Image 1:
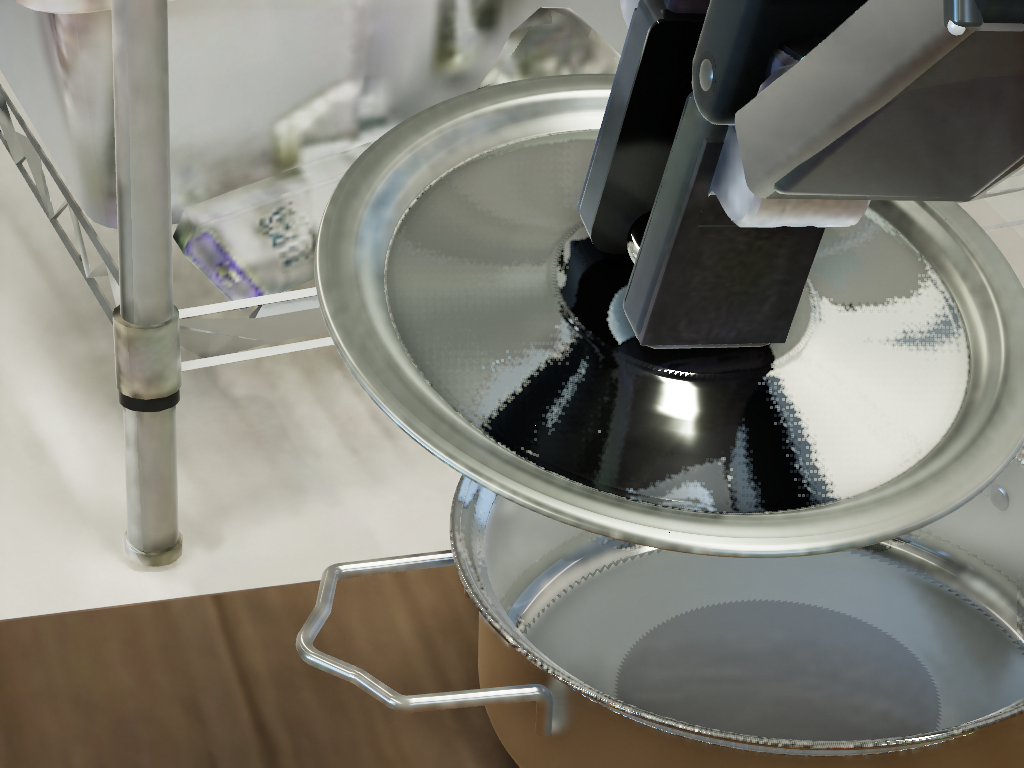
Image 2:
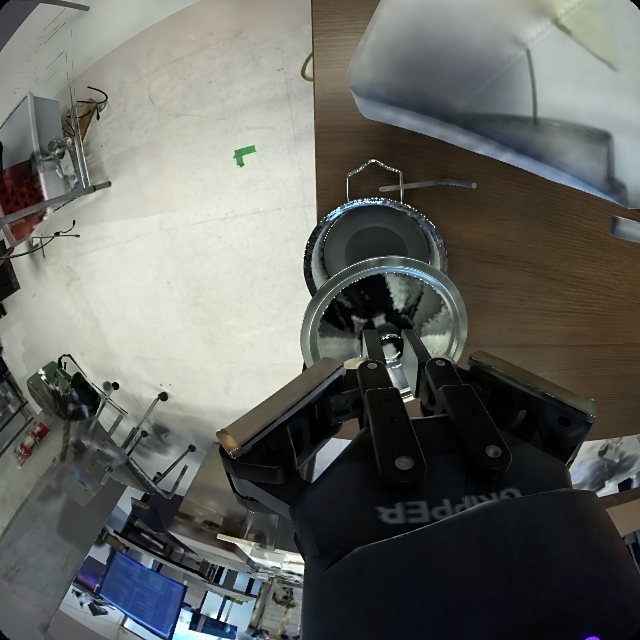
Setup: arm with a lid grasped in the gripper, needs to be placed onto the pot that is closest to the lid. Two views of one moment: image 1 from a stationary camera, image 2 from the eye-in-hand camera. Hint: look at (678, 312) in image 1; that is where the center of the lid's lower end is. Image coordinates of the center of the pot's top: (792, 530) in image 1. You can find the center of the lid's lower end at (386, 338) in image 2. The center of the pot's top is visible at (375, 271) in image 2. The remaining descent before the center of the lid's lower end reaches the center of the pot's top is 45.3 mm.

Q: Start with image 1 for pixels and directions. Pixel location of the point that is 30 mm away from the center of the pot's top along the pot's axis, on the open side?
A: (809, 355)

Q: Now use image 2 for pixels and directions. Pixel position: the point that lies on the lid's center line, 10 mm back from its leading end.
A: (389, 347)

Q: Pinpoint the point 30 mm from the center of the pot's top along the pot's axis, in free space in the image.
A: (374, 290)

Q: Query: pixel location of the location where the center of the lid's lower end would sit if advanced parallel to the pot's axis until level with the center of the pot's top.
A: (386, 302)

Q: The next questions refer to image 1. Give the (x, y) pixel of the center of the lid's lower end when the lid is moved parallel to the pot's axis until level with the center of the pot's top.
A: (659, 586)

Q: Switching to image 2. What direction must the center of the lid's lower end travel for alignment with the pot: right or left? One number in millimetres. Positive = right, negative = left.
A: -8

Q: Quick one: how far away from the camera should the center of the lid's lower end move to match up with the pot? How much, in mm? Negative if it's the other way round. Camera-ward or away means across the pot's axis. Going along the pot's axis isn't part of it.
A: -23

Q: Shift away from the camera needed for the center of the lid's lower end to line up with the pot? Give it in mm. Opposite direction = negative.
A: -23

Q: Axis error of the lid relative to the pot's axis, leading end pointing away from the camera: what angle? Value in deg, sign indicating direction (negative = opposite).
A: 5

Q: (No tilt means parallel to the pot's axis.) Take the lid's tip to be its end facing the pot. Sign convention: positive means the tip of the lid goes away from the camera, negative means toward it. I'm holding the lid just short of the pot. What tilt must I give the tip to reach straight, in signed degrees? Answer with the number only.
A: -5
